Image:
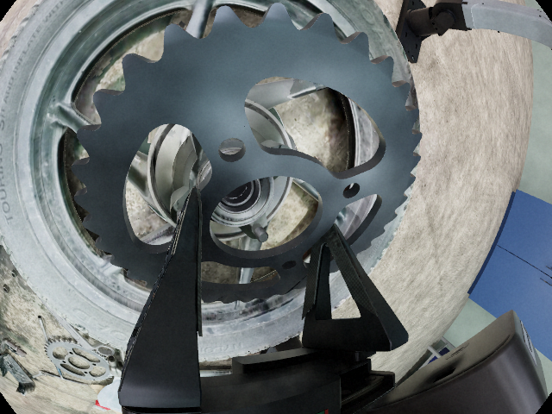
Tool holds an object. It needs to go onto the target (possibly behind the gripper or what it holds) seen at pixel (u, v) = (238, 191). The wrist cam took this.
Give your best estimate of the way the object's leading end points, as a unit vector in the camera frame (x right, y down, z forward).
[-0.25, -0.67, 0.70]
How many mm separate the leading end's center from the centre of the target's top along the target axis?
49 mm
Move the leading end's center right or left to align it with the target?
Left
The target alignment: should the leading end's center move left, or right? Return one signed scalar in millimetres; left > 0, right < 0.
3
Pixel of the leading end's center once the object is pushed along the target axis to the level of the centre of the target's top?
(243, 190)
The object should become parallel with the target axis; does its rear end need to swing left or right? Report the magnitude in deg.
6° right
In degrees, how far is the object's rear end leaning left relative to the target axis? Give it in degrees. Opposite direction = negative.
6
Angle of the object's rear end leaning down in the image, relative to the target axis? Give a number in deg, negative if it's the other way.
21
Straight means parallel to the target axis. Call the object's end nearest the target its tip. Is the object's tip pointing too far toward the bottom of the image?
No
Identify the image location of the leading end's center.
(265, 216)
